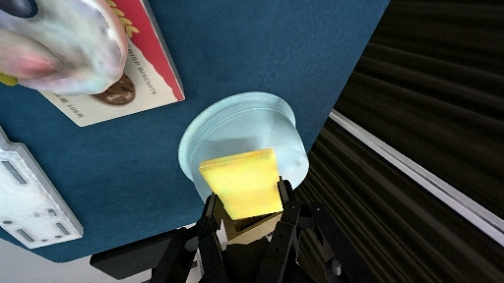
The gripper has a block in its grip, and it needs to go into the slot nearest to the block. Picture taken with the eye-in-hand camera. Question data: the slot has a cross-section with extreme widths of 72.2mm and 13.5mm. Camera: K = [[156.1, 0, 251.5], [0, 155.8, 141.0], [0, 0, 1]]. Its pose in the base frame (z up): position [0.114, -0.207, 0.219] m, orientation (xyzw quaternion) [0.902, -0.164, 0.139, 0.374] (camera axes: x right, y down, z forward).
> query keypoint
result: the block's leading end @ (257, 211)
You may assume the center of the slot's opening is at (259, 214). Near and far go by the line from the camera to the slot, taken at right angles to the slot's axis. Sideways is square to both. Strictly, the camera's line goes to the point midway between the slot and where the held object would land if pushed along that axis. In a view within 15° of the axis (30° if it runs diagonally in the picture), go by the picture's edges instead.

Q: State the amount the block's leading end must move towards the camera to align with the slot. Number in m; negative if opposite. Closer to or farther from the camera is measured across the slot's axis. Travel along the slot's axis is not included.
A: 0.004

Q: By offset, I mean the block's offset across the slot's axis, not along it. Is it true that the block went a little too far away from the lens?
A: Yes

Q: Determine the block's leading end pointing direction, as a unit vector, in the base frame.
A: [-0.03, -0.99, 0.13]

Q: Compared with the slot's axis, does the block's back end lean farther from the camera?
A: Yes

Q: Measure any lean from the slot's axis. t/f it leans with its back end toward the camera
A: false

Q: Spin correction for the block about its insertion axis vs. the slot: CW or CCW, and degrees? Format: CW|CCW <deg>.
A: CCW 16

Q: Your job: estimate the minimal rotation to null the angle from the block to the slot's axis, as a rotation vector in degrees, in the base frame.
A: [8, 0, 2]

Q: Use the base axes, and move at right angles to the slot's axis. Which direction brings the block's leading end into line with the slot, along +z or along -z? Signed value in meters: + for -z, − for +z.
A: -0.004
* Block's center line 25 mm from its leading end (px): (253, 202)
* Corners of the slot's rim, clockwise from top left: (233, 222), (281, 198), (286, 207), (236, 233)
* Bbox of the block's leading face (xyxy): [232, 203, 284, 220]
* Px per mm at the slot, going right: 0.8

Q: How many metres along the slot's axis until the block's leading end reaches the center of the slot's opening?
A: Unclear from this far: about 0.000 to 0.011 m. A closer look would settle it.
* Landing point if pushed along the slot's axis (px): (258, 212)
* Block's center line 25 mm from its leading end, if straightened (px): (254, 204)
